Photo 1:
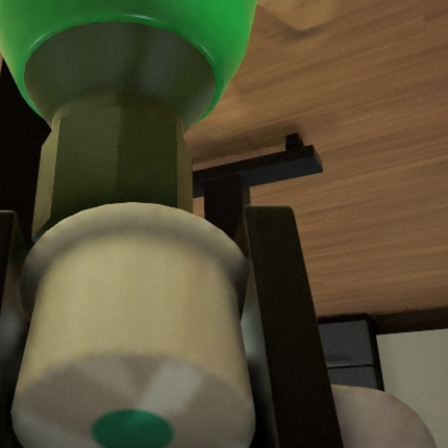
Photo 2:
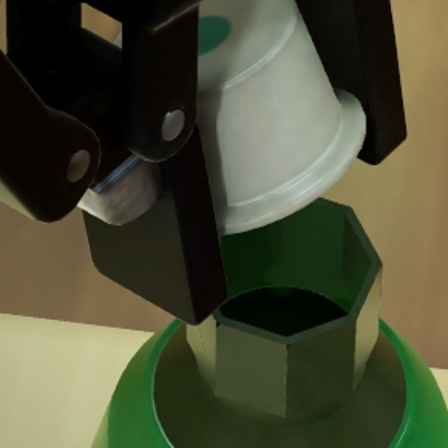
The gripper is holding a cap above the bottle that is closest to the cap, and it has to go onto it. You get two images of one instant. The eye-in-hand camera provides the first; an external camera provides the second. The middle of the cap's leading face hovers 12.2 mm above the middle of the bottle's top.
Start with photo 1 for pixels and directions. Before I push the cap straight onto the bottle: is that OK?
Not yet. Tilt the cap's tail end 27° to the far side, pivoting on its leading end. Move the cap 4.3 mm left and 10.4 mm to the far side. Then slide it straight on.

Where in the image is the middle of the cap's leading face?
(136, 293)

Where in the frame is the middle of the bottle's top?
(112, 243)

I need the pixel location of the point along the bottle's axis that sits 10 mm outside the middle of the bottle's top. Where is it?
(110, 297)

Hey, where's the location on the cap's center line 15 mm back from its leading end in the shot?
(133, 375)

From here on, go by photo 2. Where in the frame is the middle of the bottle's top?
(284, 264)

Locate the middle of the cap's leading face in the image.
(253, 160)

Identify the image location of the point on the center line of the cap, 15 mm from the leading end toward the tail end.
(218, 82)

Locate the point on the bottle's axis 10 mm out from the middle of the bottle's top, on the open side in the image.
(285, 225)

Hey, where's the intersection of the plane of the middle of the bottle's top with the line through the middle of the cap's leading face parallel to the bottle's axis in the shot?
(252, 208)

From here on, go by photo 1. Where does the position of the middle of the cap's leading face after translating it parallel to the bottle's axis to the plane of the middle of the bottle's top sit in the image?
(138, 221)

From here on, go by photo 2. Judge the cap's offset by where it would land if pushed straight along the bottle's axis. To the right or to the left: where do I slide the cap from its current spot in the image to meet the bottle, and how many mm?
To the right, 5.0 mm
